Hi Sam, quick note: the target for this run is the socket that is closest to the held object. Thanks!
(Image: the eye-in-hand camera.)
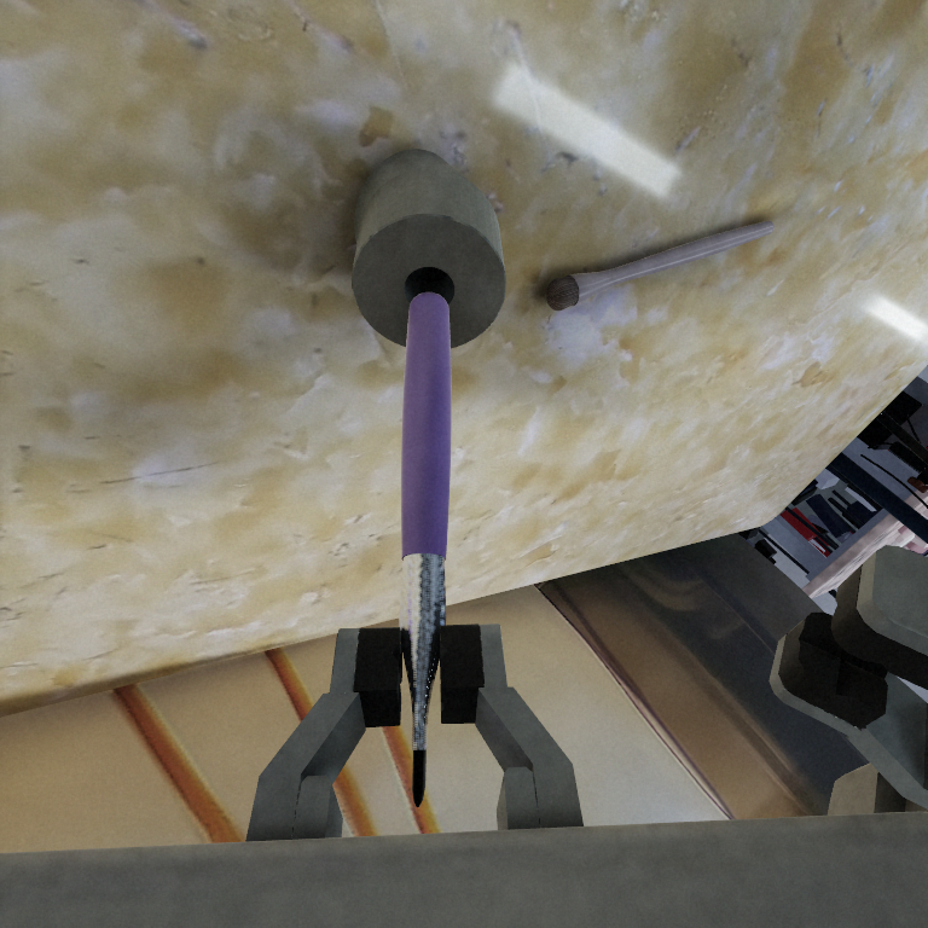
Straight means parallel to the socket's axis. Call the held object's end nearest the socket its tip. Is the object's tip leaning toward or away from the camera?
It's leaning toward the camera.

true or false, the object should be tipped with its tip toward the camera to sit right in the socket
false

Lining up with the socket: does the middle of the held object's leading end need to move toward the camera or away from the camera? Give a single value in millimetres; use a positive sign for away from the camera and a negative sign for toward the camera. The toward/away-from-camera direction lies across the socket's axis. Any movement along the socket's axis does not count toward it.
4.5

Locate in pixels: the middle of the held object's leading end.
(429, 298)

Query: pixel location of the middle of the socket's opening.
(429, 290)

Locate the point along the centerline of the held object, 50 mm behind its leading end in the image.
(426, 434)

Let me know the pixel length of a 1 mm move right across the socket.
2.9

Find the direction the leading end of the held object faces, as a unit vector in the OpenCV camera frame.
[-0.01, -0.91, 0.42]

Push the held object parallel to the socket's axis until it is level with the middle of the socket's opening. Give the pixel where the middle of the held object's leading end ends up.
(429, 278)

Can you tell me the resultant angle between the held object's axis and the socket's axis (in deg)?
16°
